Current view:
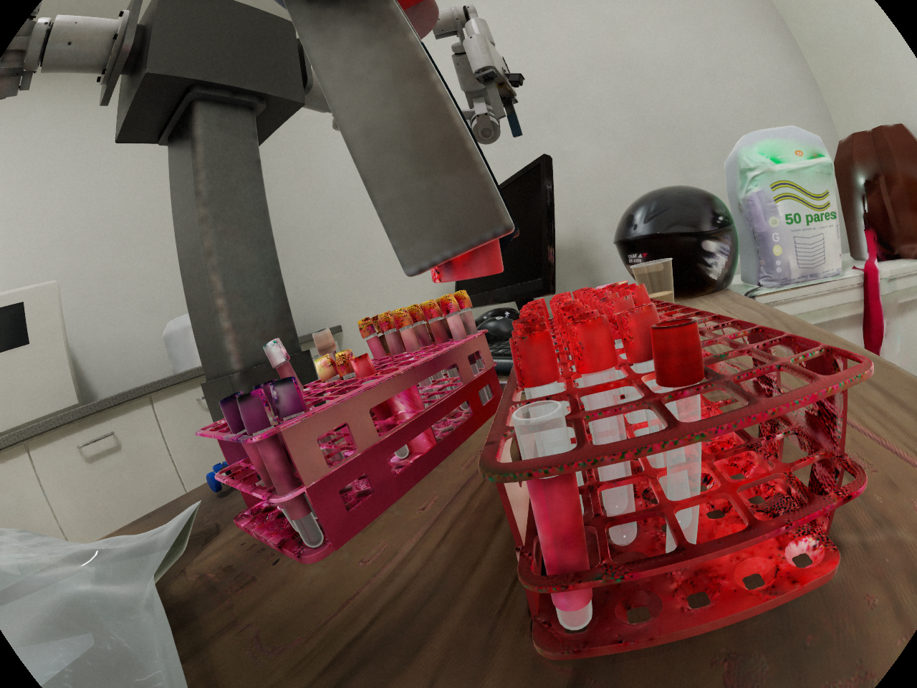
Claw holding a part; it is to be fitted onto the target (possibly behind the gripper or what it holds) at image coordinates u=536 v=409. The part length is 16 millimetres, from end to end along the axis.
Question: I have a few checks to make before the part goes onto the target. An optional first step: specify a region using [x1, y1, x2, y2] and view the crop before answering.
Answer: [390, 210, 670, 490]
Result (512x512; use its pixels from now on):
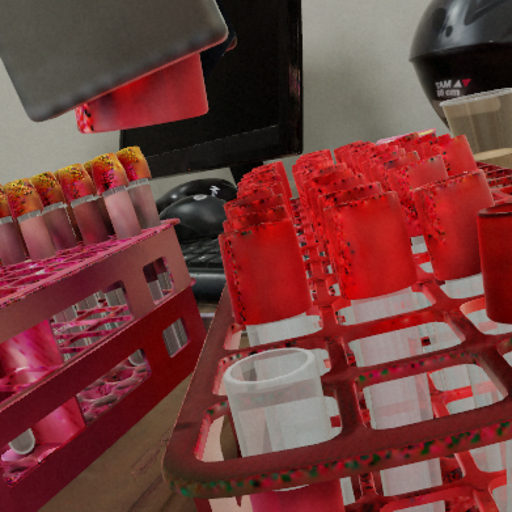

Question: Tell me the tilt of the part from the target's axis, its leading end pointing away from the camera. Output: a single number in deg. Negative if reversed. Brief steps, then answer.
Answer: Leading end at (143, 122)
10 mm back along its center line: (128, 32)
If it were straight, that would be at (120, 35)
The difference has a component of 1.6 px closer to the camera
At about 1.65 px/mm, that's 1.6 / 1.65 = 1.0 mm
Its tail end leans asin(1.0 / 10) = 6° that way, so its leading end points farther from the camera
Answer: +6

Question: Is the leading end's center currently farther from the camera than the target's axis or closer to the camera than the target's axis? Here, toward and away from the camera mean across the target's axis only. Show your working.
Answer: Leading end at (143, 122), target at (268, 364)
Gap along the axis ≈ 30.9 mm
Pushed straight on, it lands at (211, 384)
Its miss has a component of 5.5 px closer to the camera
Scale that way ≈ 2.88 px/mm
Offset = 5.5 / 2.88 = 1.9 mm
Answer: Closer

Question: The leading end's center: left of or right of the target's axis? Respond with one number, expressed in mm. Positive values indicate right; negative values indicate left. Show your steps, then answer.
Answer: Leading end at (143, 122), target at (268, 364)
Gap along the axis ≈ 30.9 mm
Pushed straight on, it lands at (211, 384)
Its miss has a component of 60.7 px left
Scale that way ≈ 8.52 px/mm
Offset = 60.7 / 8.52 = 7.1 mm
Answer: -7.1

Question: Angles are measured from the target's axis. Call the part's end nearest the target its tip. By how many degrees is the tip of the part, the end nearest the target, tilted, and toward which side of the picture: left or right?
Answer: 6° to the left

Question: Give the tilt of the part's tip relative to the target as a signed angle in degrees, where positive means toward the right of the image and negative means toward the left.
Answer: -6°

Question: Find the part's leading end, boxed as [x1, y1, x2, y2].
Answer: [78, 111, 208, 134]

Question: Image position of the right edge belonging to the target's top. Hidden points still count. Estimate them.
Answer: (315, 352)

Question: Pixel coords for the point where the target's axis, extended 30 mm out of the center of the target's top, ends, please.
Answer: (208, 114)

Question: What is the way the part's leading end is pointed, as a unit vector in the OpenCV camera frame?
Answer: [0.17, 0.96, 0.23]

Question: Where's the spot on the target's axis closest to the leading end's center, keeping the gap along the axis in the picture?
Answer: (206, 107)
